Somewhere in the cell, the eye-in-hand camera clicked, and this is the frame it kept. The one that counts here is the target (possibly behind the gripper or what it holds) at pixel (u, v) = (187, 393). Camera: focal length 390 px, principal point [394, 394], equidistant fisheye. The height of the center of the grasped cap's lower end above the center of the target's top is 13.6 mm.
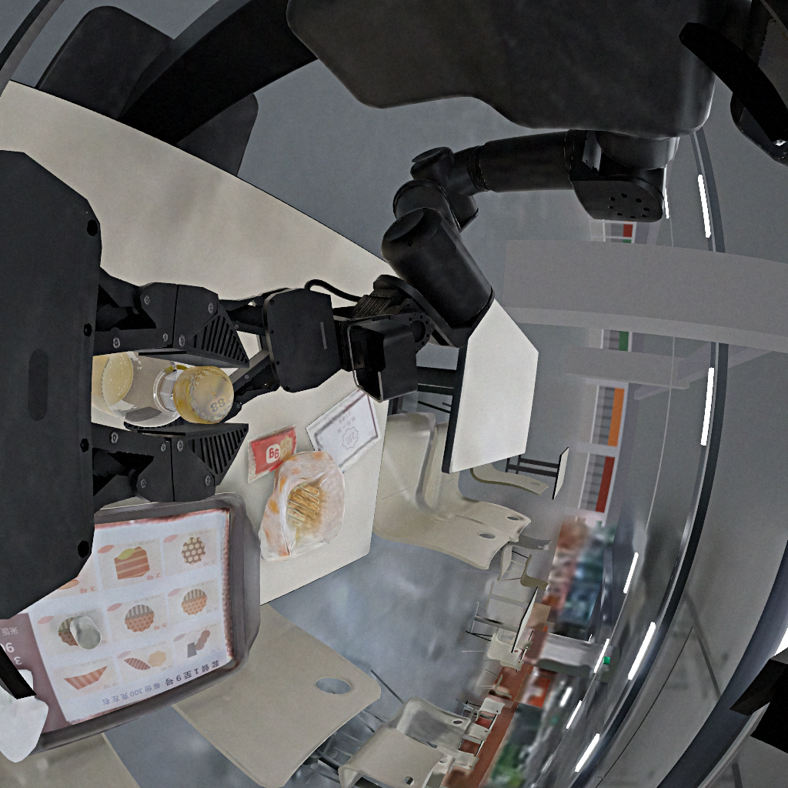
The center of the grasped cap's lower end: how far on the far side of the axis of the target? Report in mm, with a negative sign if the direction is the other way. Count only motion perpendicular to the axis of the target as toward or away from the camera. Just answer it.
-2.4
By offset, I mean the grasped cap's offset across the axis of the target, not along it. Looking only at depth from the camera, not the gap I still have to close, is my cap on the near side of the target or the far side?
It's on the near side.
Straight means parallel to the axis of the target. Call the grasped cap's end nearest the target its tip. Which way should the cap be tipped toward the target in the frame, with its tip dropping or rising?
rising
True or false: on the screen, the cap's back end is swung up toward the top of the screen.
True
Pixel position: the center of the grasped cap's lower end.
[196, 394]
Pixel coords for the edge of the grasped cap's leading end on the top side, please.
[200, 366]
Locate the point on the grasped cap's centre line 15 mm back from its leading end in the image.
[210, 395]
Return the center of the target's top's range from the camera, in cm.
23.5 cm
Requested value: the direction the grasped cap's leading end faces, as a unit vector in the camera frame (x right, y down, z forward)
[-0.88, -0.01, 0.48]
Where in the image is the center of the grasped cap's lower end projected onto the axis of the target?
[199, 396]
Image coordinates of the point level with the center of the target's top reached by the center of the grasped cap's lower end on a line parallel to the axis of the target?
[184, 392]
